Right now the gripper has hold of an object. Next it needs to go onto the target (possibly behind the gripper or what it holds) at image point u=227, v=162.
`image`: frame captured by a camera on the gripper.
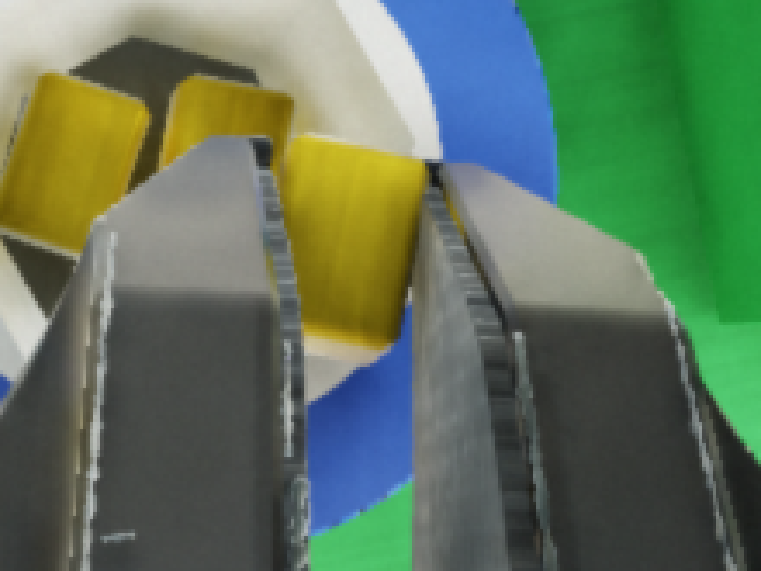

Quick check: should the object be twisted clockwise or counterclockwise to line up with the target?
counterclockwise

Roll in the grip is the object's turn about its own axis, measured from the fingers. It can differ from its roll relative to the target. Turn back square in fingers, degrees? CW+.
-9.0°

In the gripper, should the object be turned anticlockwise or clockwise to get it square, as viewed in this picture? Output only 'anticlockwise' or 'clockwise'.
anticlockwise

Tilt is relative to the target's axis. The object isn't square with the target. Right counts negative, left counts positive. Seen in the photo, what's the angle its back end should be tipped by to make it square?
-3.8°

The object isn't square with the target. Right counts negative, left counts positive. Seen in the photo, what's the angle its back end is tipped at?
3.8°

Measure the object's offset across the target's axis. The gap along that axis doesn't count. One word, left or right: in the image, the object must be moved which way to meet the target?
left

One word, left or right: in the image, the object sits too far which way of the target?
right

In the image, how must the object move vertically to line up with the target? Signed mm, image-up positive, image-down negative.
+7.3 mm

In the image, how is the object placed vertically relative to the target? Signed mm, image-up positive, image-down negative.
-7.3 mm

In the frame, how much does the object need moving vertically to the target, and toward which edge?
7.3 mm, toward the top edge

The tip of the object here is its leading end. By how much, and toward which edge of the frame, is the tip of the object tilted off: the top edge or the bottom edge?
7.8° toward the bottom edge

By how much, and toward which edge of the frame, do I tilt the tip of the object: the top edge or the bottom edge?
7.8° toward the top edge

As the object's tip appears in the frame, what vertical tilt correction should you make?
Tip tilted up
